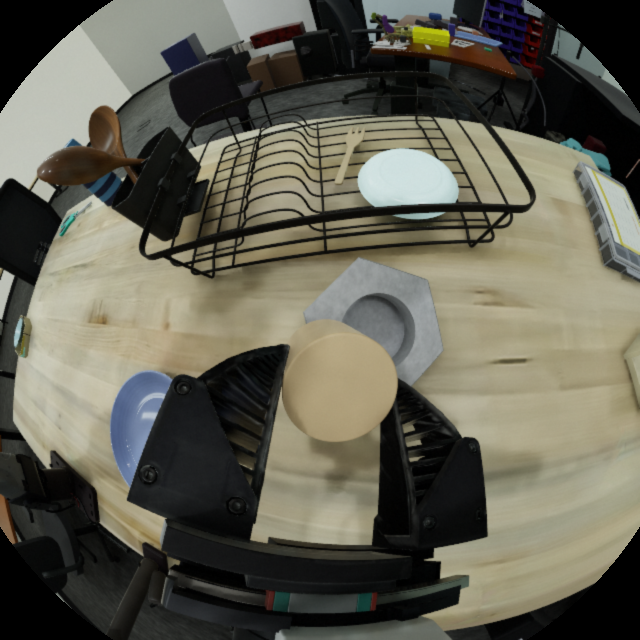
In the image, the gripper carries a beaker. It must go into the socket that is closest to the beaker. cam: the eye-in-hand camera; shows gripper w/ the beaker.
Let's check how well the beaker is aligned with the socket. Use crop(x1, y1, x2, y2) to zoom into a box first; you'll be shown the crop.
crop(130, 190, 460, 520)
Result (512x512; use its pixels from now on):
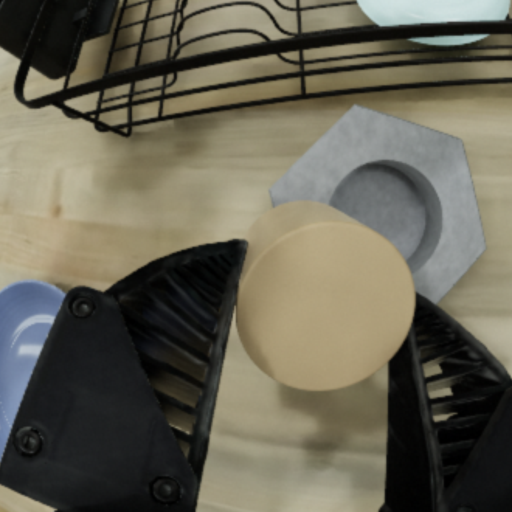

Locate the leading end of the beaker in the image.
(302, 265)

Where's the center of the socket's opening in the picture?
(386, 221)

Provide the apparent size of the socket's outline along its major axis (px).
123

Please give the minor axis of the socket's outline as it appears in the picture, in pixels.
116

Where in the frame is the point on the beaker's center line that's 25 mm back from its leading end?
(312, 282)

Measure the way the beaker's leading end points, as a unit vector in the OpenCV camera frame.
[-0.13, -0.11, 0.98]

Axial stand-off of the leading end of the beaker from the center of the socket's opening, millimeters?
Unclear from this far: probably 15 to 37 mm. A closer look would settle it.

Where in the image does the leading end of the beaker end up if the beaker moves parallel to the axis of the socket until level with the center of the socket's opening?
(299, 258)

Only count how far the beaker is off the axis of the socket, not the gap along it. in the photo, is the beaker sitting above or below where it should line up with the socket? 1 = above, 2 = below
2

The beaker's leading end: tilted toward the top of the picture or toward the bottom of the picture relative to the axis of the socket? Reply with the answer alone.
Up

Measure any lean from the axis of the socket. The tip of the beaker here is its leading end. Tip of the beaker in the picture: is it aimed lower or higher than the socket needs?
higher

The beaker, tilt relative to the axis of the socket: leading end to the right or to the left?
Left

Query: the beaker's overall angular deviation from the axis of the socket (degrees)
6.9

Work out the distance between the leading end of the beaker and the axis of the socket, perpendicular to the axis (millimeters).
47.3
